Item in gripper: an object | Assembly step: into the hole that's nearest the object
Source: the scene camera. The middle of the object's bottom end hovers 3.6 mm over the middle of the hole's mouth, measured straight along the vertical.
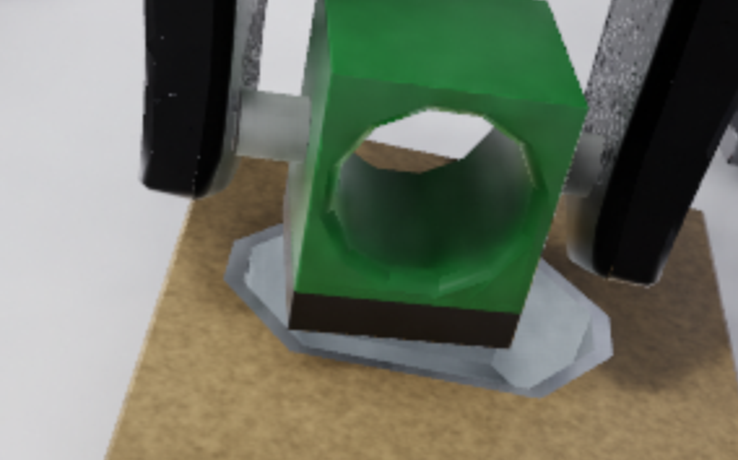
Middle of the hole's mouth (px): (422, 298)
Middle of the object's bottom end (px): (391, 278)
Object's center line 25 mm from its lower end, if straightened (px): (445, 58)
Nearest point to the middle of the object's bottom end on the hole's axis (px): (430, 271)
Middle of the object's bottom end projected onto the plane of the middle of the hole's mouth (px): (385, 306)
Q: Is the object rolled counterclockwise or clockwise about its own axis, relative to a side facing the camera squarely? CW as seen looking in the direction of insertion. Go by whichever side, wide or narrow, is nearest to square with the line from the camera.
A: Counterclockwise
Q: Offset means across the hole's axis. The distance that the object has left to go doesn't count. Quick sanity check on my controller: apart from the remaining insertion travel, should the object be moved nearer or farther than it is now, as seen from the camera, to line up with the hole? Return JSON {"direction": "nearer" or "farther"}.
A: {"direction": "farther"}
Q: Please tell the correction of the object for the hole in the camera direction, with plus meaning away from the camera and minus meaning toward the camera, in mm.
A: +2.8 mm
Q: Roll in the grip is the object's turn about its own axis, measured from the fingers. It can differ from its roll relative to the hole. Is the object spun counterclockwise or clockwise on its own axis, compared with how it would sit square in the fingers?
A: Counterclockwise
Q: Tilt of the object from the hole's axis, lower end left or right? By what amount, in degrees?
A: 0 degrees
